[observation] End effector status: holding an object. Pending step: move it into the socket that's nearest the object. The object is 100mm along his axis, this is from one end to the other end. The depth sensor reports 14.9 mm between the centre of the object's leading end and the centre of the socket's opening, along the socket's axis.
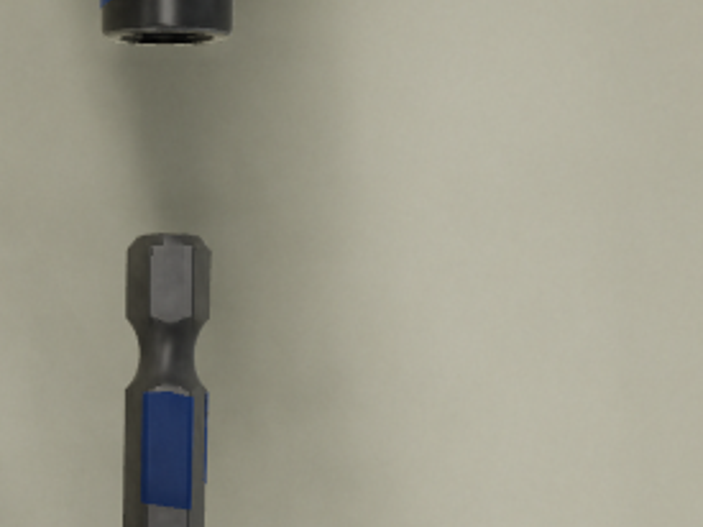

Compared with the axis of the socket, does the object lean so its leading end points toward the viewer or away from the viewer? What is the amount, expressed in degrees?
Away, 9 degrees
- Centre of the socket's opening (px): (166, 38)
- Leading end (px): (169, 236)
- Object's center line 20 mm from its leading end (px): (164, 475)
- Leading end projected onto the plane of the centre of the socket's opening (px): (172, 42)
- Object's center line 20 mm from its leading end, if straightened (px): (165, 470)
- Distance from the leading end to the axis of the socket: 2.8 mm
